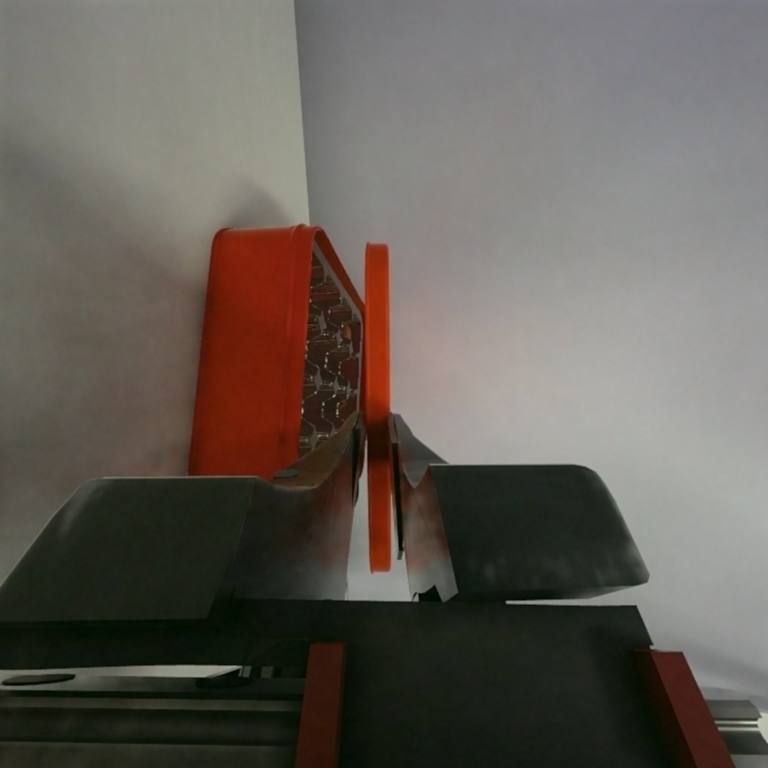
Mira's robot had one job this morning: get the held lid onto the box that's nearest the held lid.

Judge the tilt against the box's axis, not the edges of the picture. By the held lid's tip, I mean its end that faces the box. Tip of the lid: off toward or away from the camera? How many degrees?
Toward, 7°
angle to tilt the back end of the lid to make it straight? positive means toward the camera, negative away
+7°
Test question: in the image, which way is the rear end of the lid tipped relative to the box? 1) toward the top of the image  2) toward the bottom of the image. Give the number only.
1
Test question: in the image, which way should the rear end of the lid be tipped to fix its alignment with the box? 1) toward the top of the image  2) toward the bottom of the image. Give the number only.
2
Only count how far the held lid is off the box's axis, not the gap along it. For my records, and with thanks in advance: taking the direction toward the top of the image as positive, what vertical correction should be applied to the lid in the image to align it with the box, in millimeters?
+7.3 mm
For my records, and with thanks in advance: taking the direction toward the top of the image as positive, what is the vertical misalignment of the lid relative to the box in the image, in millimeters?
-7.3 mm
